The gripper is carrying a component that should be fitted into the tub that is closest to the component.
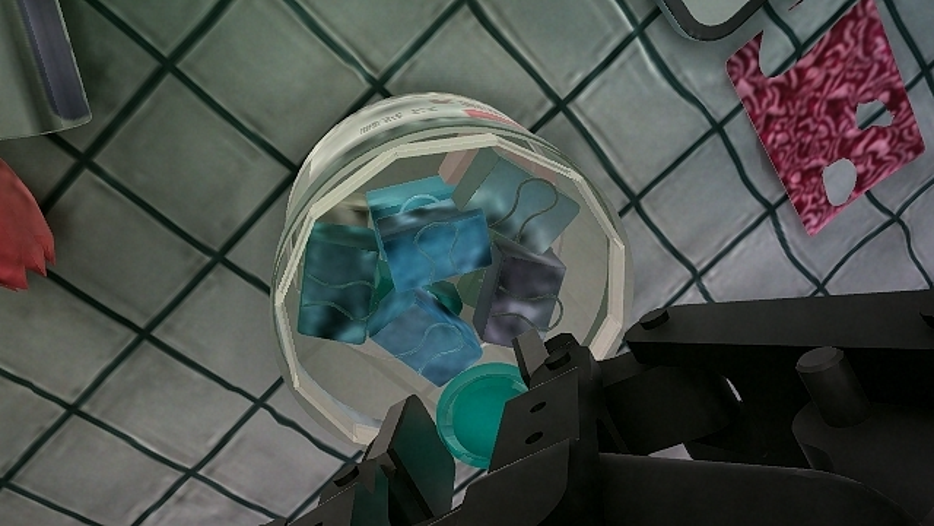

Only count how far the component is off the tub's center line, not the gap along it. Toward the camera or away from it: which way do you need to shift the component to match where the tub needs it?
Toward
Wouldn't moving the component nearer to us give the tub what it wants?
Yes
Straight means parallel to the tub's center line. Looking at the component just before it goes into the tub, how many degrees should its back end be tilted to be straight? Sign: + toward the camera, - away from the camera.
-8°
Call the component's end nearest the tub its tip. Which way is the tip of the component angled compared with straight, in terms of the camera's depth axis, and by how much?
Away from the camera, 8°
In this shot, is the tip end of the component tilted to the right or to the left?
It's tilted to the right.
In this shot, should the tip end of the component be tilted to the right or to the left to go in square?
It should be tilted to the left.
